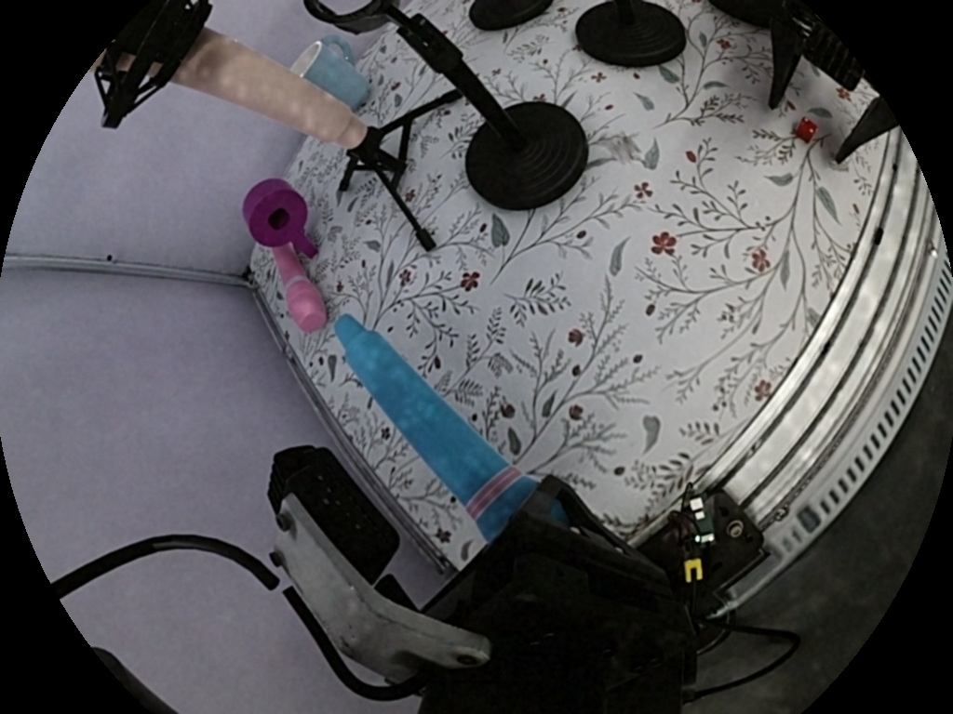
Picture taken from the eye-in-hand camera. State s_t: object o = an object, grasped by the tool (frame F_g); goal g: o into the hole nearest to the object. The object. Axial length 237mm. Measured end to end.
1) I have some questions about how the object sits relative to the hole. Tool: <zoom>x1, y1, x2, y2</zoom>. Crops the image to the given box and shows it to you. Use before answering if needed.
<zoom>170, 130, 450, 410</zoom>
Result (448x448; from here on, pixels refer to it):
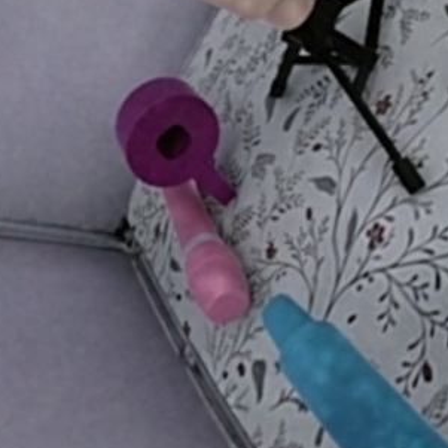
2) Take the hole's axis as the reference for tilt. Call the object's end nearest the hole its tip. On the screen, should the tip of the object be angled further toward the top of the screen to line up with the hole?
Yes
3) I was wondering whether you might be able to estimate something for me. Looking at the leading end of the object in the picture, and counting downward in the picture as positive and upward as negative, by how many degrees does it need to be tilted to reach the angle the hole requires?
-7°
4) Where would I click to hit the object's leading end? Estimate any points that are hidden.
[275, 308]
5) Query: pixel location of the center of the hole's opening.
[174, 142]
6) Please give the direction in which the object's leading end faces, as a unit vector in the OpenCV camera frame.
[-0.67, -0.58, 0.46]
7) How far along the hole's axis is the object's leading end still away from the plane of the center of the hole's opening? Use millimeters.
201.8 mm
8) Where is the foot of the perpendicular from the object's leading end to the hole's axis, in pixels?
[292, 300]
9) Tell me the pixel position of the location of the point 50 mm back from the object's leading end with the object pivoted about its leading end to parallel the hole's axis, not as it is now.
[328, 376]
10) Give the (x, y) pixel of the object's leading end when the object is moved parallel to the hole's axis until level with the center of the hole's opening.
[162, 146]
